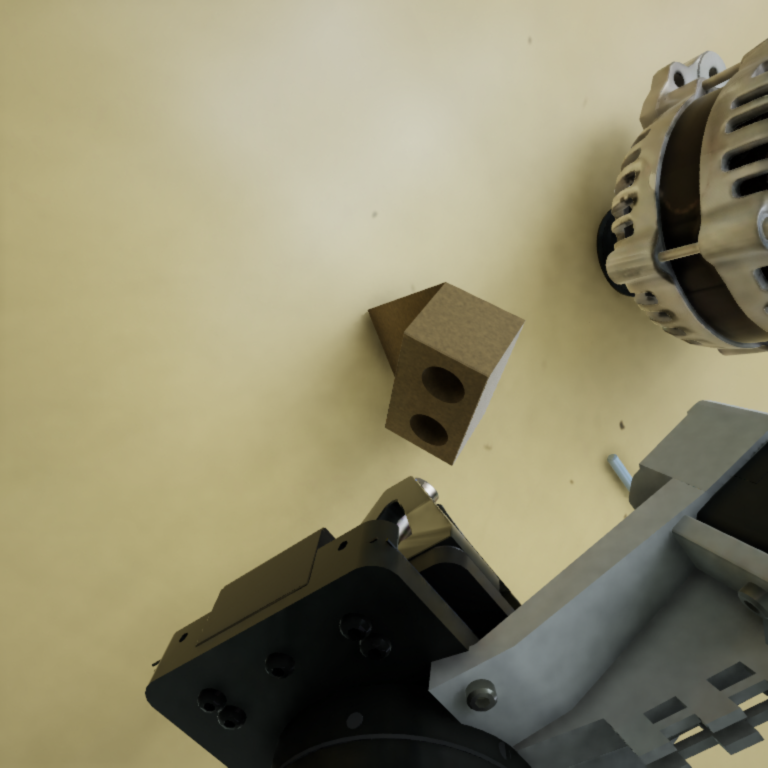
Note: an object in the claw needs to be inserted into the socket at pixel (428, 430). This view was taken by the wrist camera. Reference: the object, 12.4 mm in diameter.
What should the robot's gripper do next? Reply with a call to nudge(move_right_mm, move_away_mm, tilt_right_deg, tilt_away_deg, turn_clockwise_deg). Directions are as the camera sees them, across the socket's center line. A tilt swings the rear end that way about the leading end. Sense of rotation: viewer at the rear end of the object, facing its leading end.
nudge(-11.4, -5.1, 4, -8, 0)
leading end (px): x=426, y=487
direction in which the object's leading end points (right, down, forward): [0.60, -0.67, 0.44]
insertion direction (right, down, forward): [0.52, -0.64, 0.57]
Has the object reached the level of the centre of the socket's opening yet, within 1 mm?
no
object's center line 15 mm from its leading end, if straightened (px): x=406, y=518
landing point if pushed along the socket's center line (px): x=448, y=452
